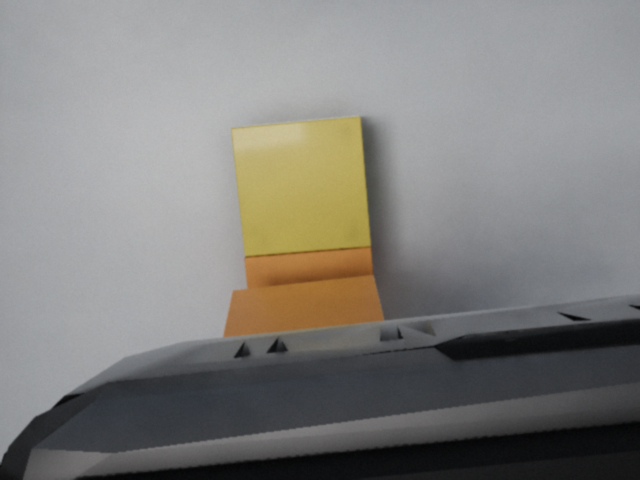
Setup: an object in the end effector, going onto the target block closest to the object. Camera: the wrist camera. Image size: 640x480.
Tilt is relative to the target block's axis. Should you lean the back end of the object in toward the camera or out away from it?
toward

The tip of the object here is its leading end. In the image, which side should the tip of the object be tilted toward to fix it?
Right

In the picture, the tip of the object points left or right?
left

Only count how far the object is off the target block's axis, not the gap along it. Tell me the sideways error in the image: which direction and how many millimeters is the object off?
Right, 0.9 mm

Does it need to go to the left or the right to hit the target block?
left

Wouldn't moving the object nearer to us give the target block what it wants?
Yes
